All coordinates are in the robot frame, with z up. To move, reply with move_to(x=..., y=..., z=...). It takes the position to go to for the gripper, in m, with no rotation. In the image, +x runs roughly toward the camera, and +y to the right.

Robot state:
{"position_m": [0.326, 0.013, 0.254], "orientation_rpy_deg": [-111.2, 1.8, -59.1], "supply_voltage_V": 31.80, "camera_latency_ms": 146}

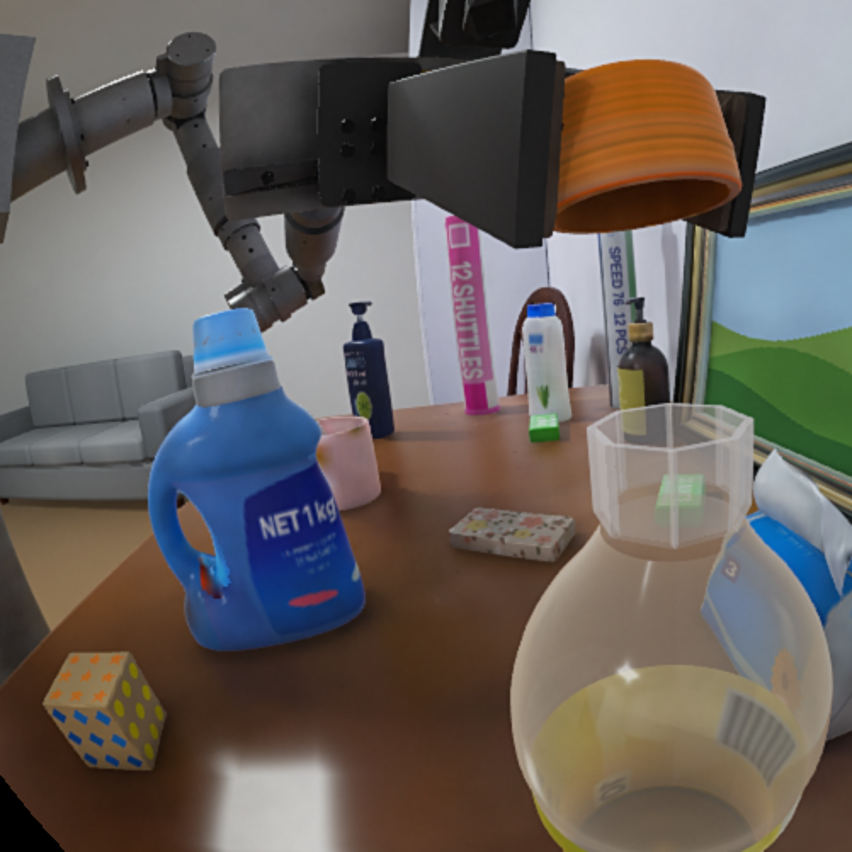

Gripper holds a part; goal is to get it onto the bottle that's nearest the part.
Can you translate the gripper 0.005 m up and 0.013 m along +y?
move_to(x=0.326, y=0.026, z=0.259)
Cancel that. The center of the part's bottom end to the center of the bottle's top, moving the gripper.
move_to(x=0.328, y=0.015, z=0.220)
